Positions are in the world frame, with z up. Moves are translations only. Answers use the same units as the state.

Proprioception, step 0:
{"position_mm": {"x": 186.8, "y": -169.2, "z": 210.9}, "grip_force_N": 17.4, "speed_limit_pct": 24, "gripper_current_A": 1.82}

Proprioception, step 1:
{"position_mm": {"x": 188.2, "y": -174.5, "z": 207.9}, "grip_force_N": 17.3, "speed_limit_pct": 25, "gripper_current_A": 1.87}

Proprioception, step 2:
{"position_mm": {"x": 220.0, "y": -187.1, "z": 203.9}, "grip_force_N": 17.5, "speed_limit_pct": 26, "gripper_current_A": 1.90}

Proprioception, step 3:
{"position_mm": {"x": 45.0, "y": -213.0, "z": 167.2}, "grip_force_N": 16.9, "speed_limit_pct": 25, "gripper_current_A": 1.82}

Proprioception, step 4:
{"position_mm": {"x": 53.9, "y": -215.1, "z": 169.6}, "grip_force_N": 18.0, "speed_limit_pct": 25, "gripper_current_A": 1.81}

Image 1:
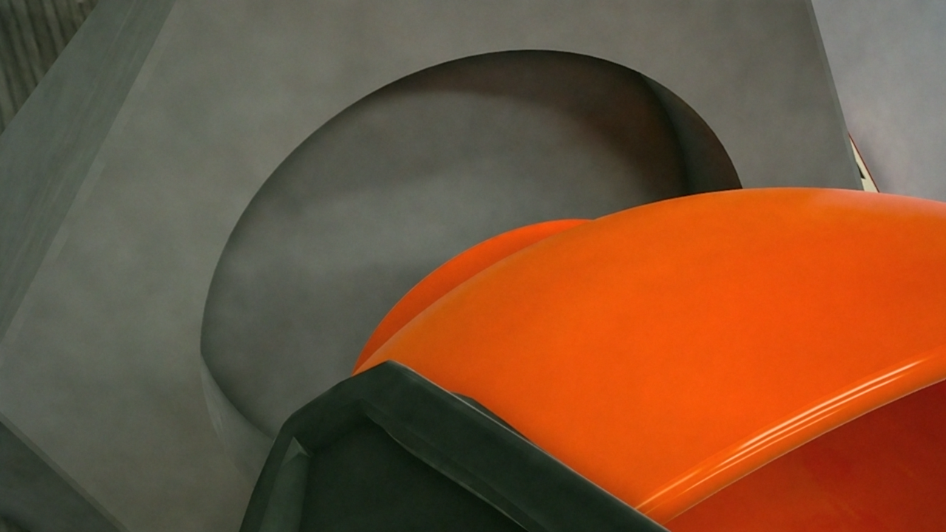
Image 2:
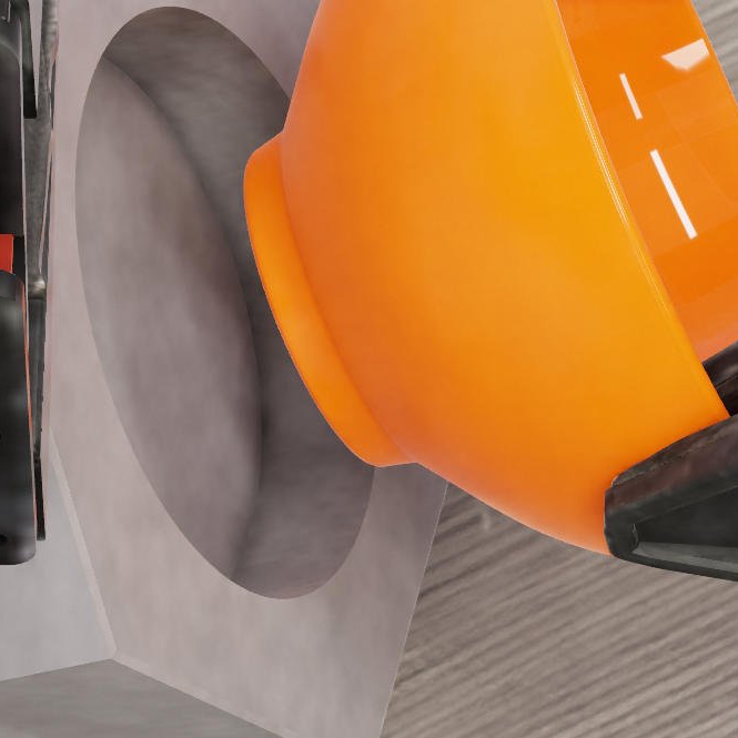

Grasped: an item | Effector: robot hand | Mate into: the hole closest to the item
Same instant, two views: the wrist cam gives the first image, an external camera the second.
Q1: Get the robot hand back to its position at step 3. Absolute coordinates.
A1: {"x": 45.0, "y": -213.0, "z": 167.2}
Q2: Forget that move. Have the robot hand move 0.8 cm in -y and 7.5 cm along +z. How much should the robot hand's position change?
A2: {"x": 0.0, "y": -8.0, "z": 75.0}
